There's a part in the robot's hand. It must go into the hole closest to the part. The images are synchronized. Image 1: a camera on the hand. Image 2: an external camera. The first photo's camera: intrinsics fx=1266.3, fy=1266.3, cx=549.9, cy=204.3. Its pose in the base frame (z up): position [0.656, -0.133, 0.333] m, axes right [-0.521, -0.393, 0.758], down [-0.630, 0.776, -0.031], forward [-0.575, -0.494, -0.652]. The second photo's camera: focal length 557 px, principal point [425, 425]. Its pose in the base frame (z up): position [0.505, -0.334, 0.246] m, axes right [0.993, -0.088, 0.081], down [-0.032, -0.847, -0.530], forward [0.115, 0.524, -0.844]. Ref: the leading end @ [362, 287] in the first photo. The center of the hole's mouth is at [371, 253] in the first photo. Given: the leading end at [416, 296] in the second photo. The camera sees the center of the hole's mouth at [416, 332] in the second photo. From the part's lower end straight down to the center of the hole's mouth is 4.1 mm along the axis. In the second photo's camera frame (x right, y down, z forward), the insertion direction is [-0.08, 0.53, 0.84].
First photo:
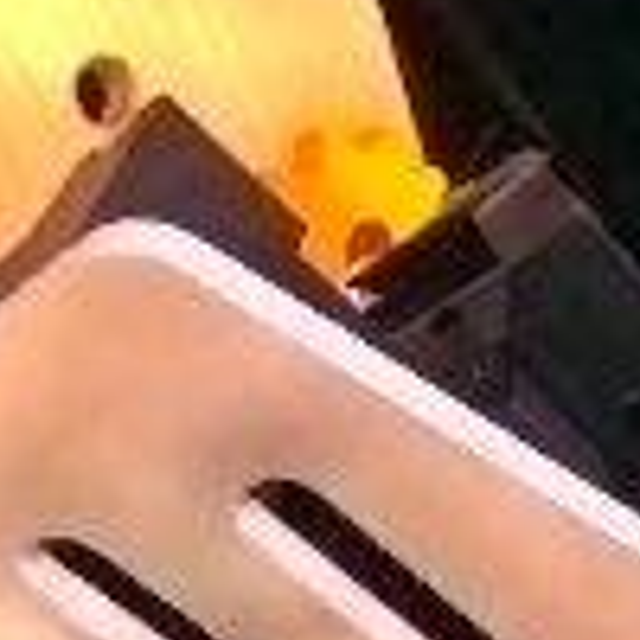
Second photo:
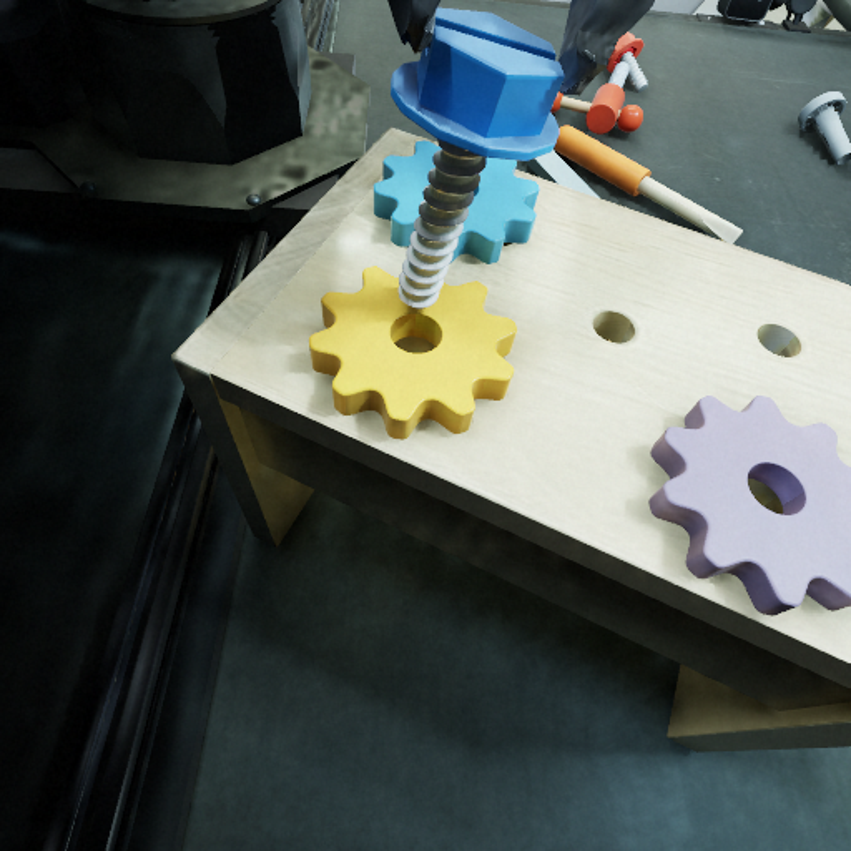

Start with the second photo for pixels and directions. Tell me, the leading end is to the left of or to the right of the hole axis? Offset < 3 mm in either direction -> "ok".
ok
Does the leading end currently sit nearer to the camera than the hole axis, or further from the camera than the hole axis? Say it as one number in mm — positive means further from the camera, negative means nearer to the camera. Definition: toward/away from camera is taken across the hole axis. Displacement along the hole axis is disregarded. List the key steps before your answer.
The second photo: leading end at [416, 296], hole at [416, 332]
The first photo: leading end at [362, 287], hole at [371, 253]
Let g be the gap along the axis, d the offset away from the second photo's camera, and s the offset to the right in the second photo
s ≈ -0.9 mm
In the second photo it looks 9.4 mm out along the axis: 0.66 g + 0.75 d = 9.4
In the first photo it looks -1.7 mm out along the axis: 0.66 g - 0.55 d - 0.52 s = -1.7
Solving: g = 4.1 mm, d = 8.9 mm
Final answer: 8.9
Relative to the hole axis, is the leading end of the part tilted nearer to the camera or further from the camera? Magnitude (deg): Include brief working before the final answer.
If it were straight, the part would be seen about 45° from end-on
It's seen about 51° from end-on
Its tail end leans 51 - 45 = 6° further from the camera, so its leading end points nearer to the camera
Final answer: 6° nearer
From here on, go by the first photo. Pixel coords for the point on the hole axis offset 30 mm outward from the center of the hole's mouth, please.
[477, 252]
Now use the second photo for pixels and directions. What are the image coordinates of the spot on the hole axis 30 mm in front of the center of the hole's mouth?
[425, 238]
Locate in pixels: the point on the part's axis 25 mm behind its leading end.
[443, 211]
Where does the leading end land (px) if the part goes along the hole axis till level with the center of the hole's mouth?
[415, 307]
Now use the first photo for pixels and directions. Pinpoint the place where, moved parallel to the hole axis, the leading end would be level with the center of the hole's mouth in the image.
[349, 287]
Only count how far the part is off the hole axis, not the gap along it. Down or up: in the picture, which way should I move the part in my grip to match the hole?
up
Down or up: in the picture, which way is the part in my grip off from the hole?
down
